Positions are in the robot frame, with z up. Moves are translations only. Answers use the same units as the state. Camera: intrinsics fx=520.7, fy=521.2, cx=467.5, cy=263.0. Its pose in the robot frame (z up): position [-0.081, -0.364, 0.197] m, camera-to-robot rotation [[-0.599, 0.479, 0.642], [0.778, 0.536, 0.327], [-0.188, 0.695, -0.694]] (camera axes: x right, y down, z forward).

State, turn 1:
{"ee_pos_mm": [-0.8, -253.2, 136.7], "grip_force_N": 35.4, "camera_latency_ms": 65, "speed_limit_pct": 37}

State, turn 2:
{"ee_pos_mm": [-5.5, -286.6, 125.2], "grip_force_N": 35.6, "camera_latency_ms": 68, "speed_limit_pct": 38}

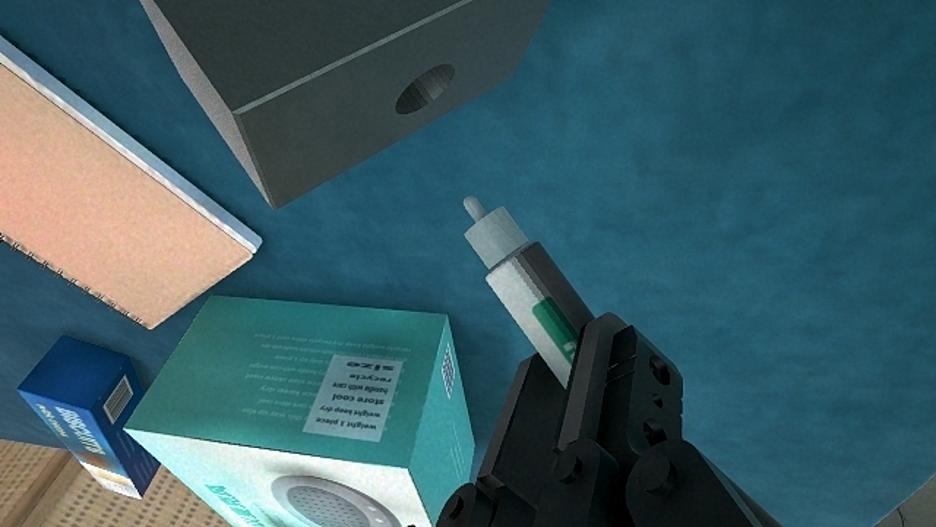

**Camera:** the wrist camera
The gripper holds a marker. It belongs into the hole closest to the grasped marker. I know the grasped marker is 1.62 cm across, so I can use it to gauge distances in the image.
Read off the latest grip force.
35.6 N
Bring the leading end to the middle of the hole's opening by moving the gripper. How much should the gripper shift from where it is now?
[-10.2, -22.9, -10.7]
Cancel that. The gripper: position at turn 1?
[-0.8, -253.2, 136.7]
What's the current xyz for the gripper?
[-5.5, -286.6, 125.2]
